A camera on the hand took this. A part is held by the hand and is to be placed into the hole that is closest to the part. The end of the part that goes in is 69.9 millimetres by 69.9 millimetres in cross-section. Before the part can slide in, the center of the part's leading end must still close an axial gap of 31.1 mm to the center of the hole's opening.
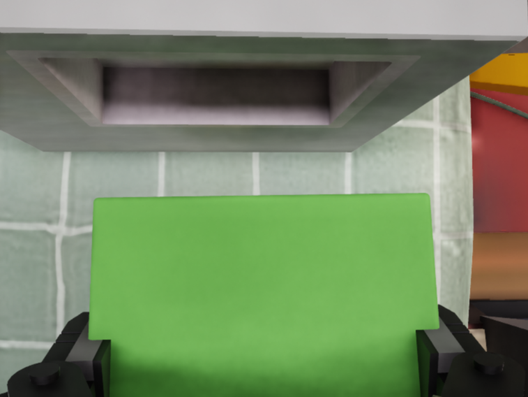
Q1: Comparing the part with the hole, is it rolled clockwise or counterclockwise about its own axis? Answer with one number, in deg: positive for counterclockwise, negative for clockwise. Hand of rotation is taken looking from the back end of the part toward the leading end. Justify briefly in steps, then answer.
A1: Across its leading end, its midline runs from (124, 222) to (392, 219)
Matched to the hole, that would run from (123, 221) to (390, 220)
So it's rolled about 2° counterclockwise
=> +2
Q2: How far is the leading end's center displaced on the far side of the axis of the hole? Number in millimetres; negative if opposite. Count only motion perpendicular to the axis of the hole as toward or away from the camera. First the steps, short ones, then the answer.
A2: Leading end at (259, 221), hole at (218, 99)
Gap along the axis ≈ 31.1 mm
Pushed straight in, it lands at (258, 103)
Its miss has a component of 3.9 px to the far side
Scale that way ≈ 0.85 px/mm
Offset = 3.9 / 0.85 = 4.6 mm
=> +4.6
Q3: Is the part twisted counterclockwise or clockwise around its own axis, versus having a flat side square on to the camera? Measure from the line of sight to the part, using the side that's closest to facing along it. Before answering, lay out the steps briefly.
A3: Across its leading end, its midline runs from (124, 222) to (392, 219)
Square to the camera, that would run from (124, 223) to (392, 219)
So it's rolled about 2° clockwise
=> Clockwise
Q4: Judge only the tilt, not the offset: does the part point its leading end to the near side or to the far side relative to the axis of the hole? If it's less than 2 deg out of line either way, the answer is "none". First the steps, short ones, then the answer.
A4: If it were straight, the part would be seen about 88° from end-on
It's seen about 80° from end-on
Its back end leans 88 - 80 = 8° to the near side, so its leading end points to the far side
=> Far side
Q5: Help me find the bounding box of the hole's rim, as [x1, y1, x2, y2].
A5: [35, 57, 392, 125]
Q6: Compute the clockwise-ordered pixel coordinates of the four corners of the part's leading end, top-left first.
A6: (92, 194), (430, 191), (366, 238), (144, 241)
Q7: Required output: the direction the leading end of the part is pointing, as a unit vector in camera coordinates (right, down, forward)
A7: [-0.02, -0.98, 0.21]
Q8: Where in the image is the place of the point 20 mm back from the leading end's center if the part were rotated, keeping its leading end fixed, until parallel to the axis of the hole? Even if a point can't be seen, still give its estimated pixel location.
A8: (259, 298)
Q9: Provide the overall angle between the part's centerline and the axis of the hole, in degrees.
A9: 8
